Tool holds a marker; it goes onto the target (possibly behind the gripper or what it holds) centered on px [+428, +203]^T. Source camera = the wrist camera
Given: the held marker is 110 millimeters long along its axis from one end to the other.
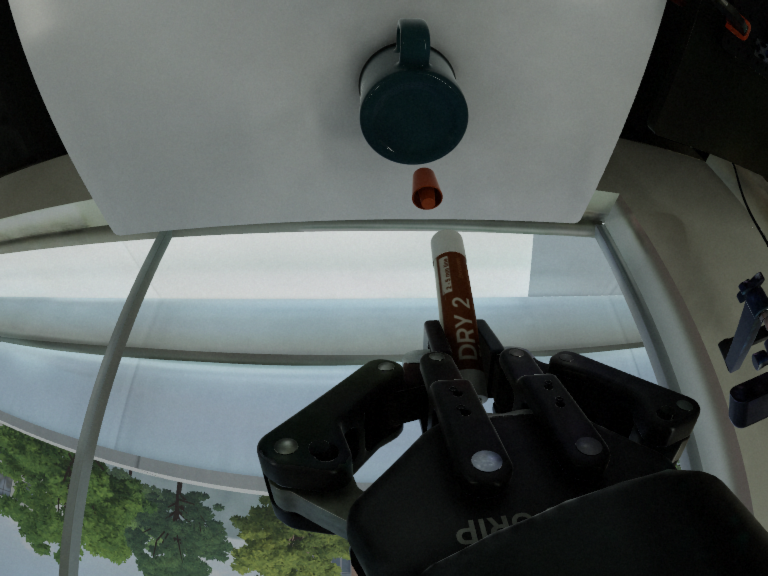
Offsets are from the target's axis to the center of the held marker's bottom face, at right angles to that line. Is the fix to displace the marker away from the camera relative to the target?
No
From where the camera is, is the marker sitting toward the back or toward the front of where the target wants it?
back
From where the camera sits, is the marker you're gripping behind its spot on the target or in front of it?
Behind
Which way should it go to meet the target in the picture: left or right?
Left
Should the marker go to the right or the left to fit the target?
It should go to the left.
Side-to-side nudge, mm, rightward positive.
-6 mm
